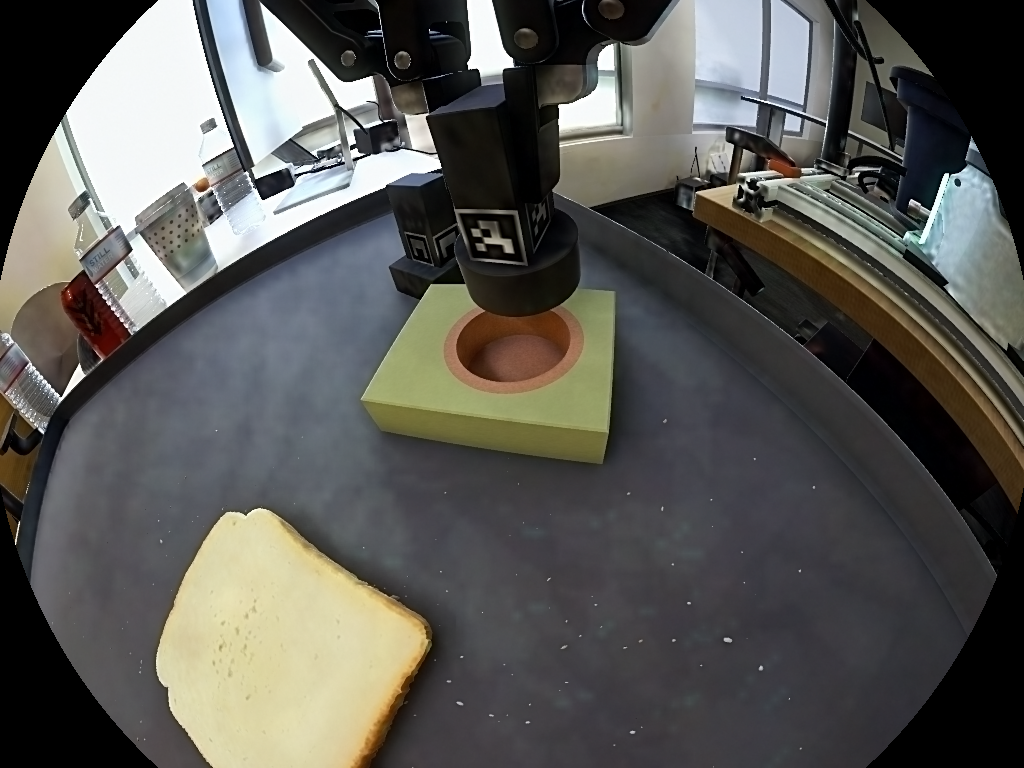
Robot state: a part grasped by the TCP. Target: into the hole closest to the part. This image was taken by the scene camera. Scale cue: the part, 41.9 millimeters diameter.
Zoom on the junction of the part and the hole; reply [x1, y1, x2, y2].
[340, 70, 790, 520]
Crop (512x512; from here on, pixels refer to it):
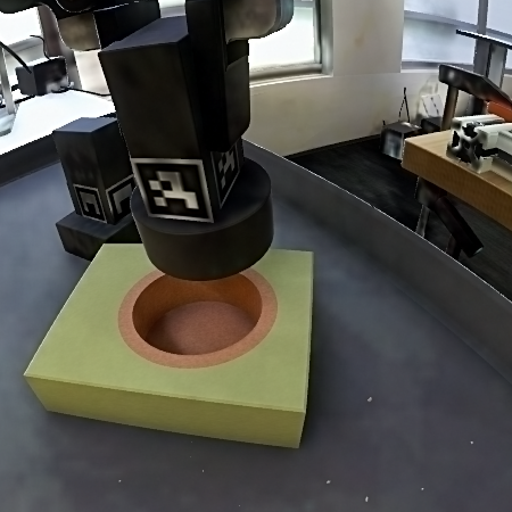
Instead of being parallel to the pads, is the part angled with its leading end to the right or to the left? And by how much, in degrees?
1° right
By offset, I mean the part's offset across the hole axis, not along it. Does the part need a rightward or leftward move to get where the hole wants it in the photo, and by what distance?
Leftward, 7.0 mm
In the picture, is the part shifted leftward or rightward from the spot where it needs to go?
It's shifted rightward.
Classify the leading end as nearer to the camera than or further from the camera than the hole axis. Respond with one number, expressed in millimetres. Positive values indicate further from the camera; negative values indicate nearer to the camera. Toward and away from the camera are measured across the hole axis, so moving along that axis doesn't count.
9.8
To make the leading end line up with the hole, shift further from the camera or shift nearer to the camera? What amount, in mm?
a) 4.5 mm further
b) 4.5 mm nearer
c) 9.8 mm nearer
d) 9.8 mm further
c
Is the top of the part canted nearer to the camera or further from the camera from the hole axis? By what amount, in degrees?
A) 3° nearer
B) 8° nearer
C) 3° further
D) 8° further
B
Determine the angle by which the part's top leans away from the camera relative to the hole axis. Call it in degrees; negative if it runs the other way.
-8
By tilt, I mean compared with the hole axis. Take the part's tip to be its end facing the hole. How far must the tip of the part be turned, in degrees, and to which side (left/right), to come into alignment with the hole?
4 degrees, left
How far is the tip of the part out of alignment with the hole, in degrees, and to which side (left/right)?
4 degrees, right
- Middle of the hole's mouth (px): (196, 305)
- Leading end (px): (208, 234)
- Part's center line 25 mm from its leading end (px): (195, 169)
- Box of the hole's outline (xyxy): [132, 265, 262, 355]
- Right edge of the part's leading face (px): (272, 224)
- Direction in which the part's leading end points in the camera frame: [0.17, 0.52, 0.84]
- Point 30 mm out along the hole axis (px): (185, 230)
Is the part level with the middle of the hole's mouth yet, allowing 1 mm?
No
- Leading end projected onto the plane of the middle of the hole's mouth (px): (214, 284)
